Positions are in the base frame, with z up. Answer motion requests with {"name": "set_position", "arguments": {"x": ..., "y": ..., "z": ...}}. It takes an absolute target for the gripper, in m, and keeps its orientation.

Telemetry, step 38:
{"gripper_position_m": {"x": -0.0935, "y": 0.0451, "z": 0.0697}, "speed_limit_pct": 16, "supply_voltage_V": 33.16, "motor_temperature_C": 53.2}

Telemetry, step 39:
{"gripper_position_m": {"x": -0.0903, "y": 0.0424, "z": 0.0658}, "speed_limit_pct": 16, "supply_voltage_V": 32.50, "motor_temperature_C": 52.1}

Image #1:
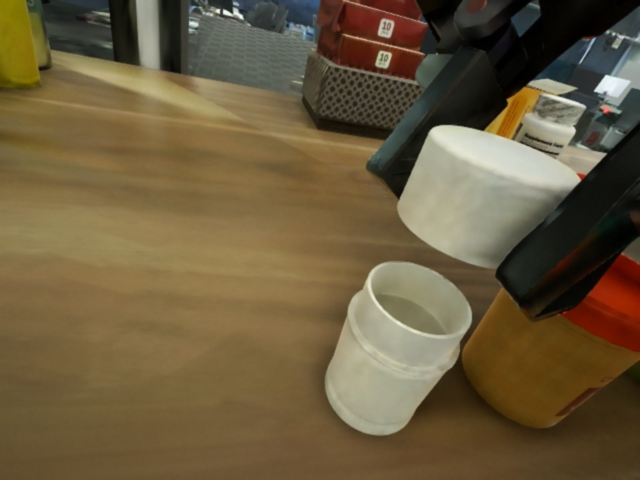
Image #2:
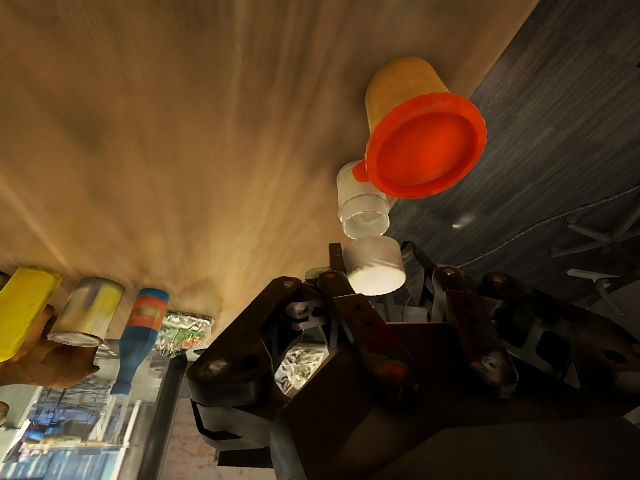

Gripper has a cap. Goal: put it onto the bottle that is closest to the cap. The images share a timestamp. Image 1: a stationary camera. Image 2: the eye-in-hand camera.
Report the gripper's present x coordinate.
-0.0903 m
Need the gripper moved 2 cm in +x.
{"name": "set_position", "arguments": {"x": -0.0703, "y": 0.0424, "z": 0.0658}}
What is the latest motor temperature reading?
52.1 C
